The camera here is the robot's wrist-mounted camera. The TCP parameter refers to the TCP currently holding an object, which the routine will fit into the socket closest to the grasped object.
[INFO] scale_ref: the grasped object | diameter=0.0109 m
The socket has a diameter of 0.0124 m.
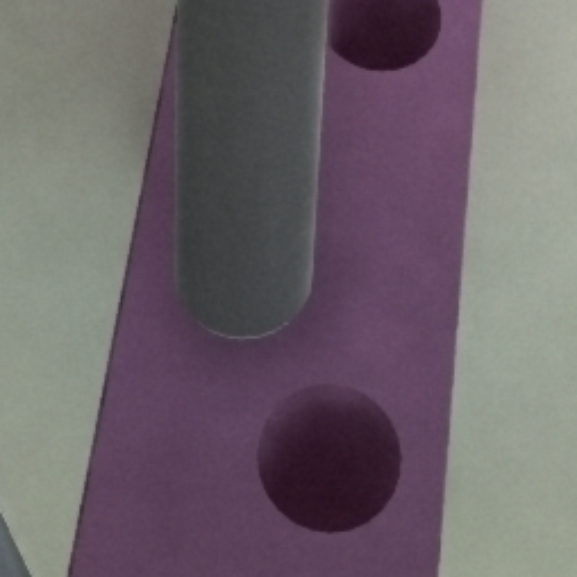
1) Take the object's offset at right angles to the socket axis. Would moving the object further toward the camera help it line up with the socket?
Yes
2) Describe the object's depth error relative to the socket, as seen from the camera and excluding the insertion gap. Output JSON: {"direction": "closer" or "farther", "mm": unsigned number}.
{"direction": "farther", "mm": 4}
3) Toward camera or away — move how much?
4 mm toward the camera.
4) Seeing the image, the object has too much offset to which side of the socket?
The left
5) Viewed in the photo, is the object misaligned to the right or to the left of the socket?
Left
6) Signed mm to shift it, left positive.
-8 mm
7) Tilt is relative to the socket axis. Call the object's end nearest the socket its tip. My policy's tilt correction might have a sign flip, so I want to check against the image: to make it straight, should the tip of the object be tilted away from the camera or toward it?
The tip should be tilted away from the camera.
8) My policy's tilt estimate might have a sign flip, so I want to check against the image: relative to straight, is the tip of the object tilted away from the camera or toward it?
The tip is tilted toward the camera.
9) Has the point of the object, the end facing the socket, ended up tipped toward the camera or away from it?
Toward the camera
